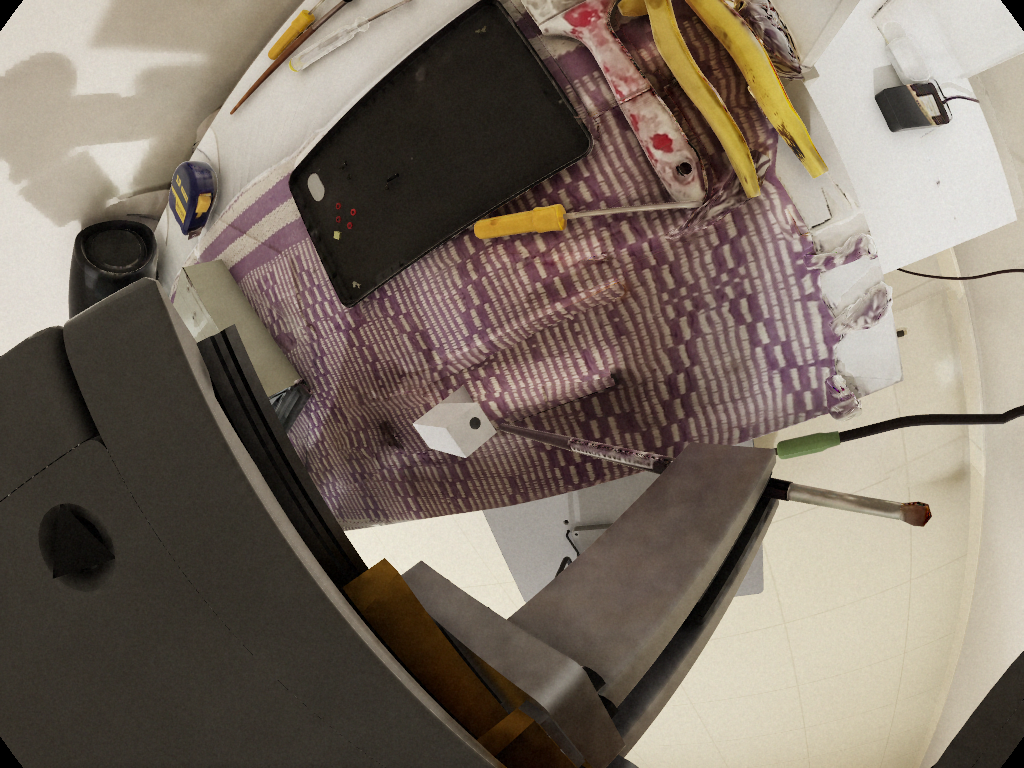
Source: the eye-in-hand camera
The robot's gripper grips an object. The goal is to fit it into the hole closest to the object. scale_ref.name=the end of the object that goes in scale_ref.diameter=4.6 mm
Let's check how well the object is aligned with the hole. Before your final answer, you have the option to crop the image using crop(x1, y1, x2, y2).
crop(440, 370, 540, 470)
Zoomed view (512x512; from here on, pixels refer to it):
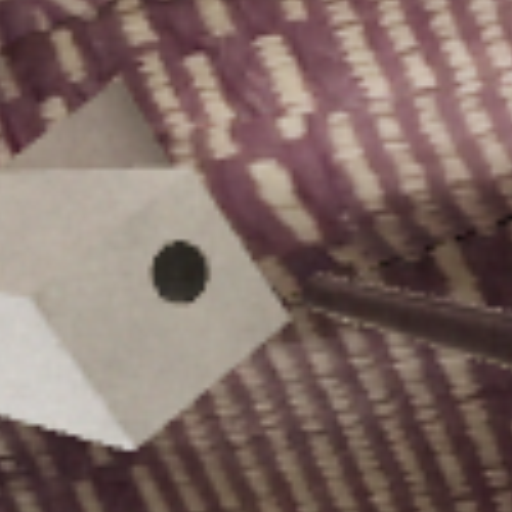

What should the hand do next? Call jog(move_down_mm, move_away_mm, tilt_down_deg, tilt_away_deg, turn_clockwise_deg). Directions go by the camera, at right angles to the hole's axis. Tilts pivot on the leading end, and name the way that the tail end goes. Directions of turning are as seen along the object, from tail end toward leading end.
jog(-0.7, -8.4, -5, -4, 0)
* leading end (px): (309, 290)
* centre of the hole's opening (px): (180, 272)
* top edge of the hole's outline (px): (182, 243)
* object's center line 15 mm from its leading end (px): (398, 312)
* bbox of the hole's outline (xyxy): [153, 243, 206, 301]
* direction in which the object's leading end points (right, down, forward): [-0.53, -0.04, 0.85]
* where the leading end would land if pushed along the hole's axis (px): (258, 286)
